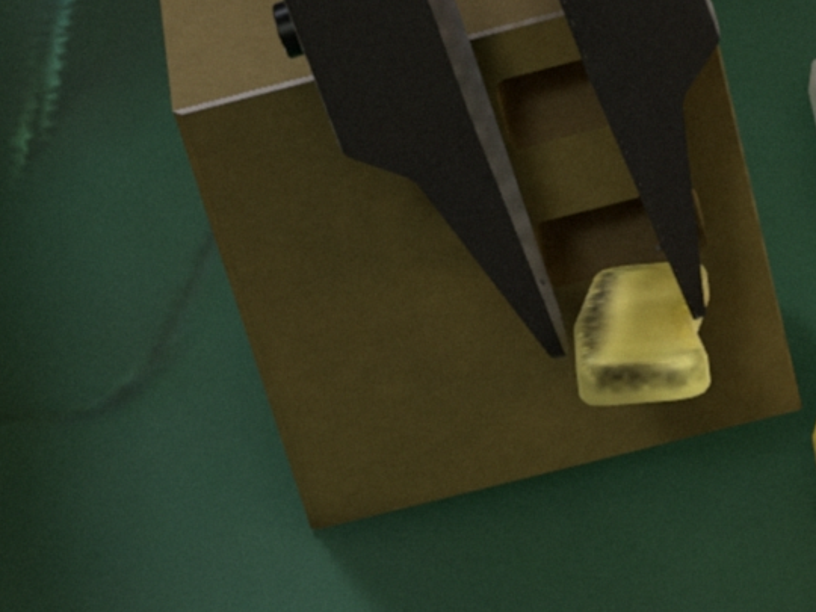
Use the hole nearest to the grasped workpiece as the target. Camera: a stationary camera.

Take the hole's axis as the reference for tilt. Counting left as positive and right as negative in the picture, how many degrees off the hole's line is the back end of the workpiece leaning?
7°

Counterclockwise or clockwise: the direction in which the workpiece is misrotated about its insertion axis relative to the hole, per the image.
clockwise

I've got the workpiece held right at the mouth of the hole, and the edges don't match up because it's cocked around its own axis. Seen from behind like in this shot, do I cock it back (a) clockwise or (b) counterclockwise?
b

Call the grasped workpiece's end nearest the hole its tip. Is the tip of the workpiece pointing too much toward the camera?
No

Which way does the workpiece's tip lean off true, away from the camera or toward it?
Away

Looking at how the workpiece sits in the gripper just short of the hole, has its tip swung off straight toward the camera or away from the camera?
Its tip has swung 23° away from the camera.

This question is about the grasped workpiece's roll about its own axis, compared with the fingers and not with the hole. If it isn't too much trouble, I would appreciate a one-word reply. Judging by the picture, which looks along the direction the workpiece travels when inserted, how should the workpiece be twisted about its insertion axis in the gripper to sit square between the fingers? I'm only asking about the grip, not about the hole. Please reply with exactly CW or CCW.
CCW

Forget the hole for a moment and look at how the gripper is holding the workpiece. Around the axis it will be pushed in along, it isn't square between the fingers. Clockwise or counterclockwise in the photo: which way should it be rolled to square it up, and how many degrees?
counterclockwise, 11 degrees

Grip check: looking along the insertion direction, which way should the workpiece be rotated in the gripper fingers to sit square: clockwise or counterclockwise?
Counterclockwise

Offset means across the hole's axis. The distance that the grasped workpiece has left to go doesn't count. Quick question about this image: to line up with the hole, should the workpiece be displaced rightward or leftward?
It should be displaced leftward.

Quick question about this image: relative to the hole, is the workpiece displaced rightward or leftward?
It's displaced rightward.

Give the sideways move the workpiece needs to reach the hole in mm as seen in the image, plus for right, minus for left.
-2 mm

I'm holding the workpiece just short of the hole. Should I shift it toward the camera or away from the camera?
I should shift it away from the camera.
